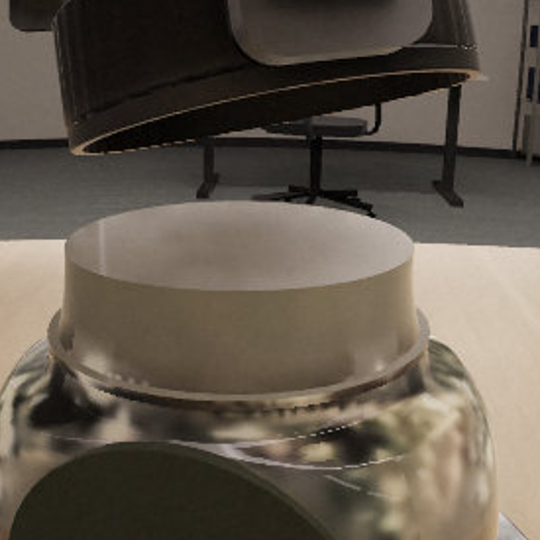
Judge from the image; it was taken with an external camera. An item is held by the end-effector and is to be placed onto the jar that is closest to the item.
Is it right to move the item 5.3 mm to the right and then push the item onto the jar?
Not yet. That move goes the wrong way. Tilt the item's upper end 12 degrees to the right and 10 degrees toward the viewer, pivoting on its leading end. Move the item 5.3 mm to the left. Then slide it straight on.
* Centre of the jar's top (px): [239, 236]
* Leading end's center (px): [276, 111]
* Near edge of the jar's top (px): [233, 291]
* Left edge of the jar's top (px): [67, 237]
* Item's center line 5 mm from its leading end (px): [270, 80]
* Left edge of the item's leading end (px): [76, 155]
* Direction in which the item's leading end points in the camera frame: [0.18, 0.95, 0.25]
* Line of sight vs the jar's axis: 76 degrees
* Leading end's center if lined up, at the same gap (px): [241, 111]
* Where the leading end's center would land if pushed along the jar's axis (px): [272, 235]
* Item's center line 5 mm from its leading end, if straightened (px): [277, 79]
